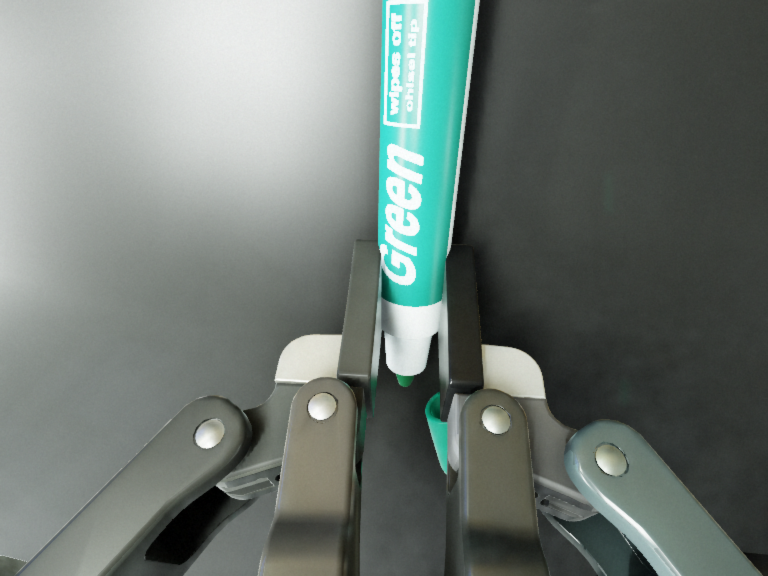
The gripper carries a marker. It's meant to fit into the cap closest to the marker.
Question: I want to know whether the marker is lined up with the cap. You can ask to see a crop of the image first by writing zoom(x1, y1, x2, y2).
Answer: zoom(270, 230, 510, 470)
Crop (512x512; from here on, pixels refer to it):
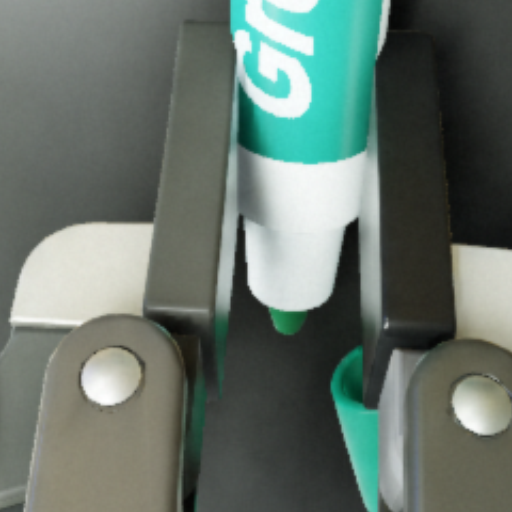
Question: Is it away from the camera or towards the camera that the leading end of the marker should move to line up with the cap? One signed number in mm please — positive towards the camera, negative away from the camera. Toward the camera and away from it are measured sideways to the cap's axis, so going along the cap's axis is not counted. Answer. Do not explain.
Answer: 0
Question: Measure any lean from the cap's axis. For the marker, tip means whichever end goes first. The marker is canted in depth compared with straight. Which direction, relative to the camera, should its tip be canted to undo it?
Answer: Toward the camera
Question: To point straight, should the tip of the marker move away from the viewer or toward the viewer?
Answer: toward
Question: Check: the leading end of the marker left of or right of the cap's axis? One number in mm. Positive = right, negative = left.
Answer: -10
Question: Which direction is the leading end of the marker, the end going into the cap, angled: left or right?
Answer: left
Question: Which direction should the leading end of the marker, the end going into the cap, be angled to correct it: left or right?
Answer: right
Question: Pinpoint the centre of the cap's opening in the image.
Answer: (384, 370)
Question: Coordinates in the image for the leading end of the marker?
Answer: (287, 328)
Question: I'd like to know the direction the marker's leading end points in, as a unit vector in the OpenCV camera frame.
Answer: [-0.03, 0.89, 0.46]
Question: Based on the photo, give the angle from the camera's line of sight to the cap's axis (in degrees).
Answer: 52 degrees
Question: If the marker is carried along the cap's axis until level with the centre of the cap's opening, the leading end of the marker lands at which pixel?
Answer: (319, 399)
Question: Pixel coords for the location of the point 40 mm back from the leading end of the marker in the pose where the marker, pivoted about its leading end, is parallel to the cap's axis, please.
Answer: (170, 67)
